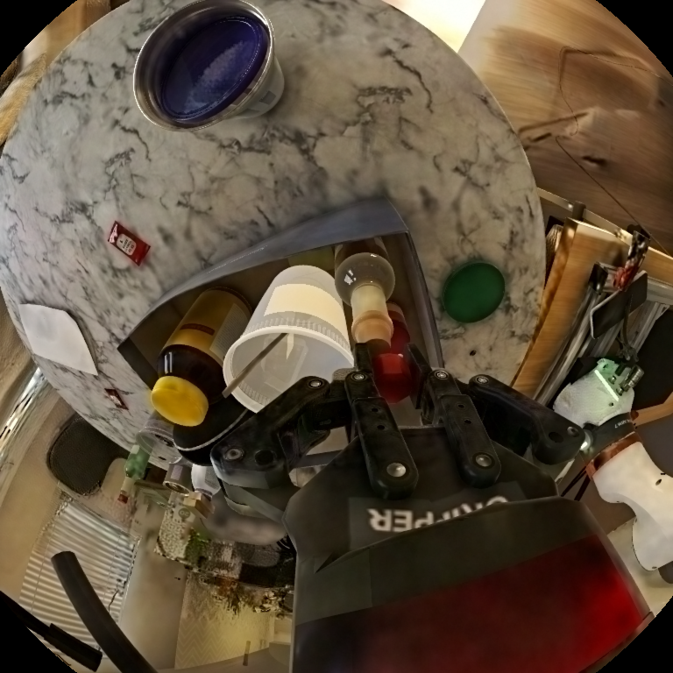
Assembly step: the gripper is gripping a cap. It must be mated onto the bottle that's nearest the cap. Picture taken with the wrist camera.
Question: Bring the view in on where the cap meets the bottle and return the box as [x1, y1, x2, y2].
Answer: [330, 330, 430, 430]
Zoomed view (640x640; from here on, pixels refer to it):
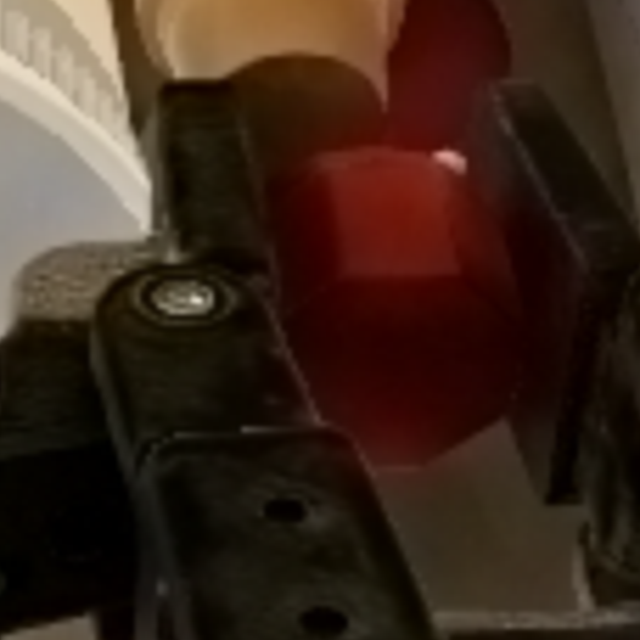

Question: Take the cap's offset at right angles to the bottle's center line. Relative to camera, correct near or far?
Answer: Near

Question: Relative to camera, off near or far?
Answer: Far

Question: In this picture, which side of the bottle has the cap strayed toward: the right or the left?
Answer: It has strayed toward the right.

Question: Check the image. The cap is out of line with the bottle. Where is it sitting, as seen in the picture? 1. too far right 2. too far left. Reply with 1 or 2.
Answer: 1

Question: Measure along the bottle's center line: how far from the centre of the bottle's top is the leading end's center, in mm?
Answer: 12.5 mm

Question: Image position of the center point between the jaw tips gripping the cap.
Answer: (340, 176)

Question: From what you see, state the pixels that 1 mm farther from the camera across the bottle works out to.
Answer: 8.4

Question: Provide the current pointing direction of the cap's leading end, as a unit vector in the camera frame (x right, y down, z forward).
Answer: [0.00, -0.60, 0.80]

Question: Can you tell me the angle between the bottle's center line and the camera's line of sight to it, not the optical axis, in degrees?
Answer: 41°

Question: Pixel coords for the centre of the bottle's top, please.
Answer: (290, 130)

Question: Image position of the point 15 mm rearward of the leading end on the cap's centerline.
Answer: (383, 380)

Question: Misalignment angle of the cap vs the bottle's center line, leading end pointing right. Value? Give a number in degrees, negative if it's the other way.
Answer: -1

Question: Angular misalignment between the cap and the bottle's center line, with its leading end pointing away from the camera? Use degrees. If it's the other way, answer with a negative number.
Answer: 1

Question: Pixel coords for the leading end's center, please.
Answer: (359, 253)

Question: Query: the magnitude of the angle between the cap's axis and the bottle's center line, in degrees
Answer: 1°
